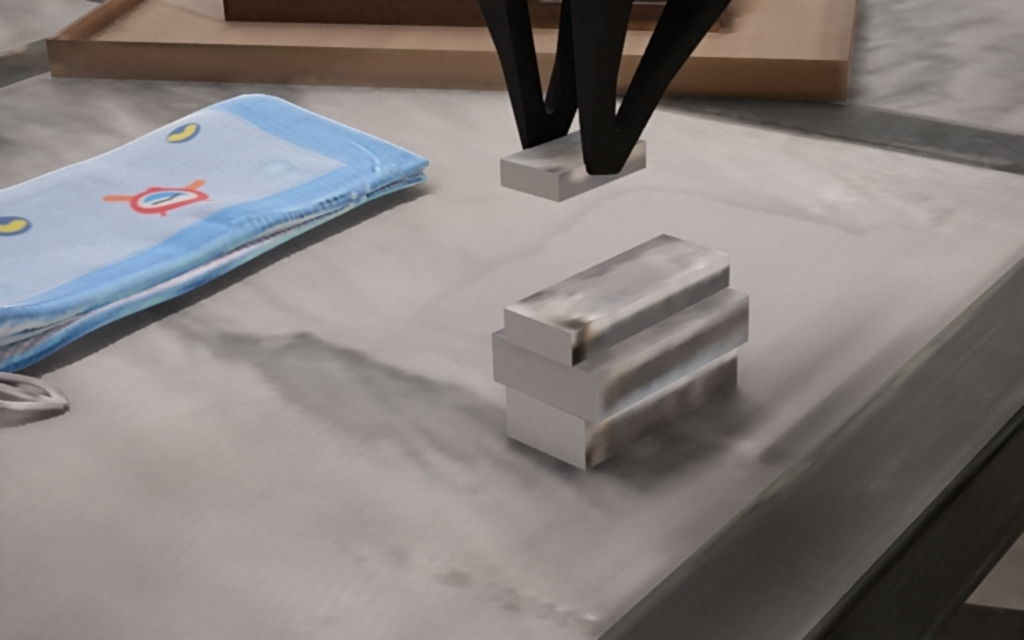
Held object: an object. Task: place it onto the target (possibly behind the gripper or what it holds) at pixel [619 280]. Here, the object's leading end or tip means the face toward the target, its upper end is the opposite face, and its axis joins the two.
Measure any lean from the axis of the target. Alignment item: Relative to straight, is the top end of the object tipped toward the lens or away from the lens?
The top end is tipped 2° away from the lens.
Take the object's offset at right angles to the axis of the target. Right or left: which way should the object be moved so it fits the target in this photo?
right
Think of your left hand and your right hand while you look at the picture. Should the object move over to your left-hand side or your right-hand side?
It should move over to the right-hand side.
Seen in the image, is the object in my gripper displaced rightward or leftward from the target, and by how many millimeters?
Leftward, 14.2 mm
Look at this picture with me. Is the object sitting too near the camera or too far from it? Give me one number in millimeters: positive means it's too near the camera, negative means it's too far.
-5.8 mm
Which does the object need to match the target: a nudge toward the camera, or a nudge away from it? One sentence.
It needs a nudge toward the camera.
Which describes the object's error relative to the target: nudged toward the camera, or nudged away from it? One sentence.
It's nudged away from the camera.
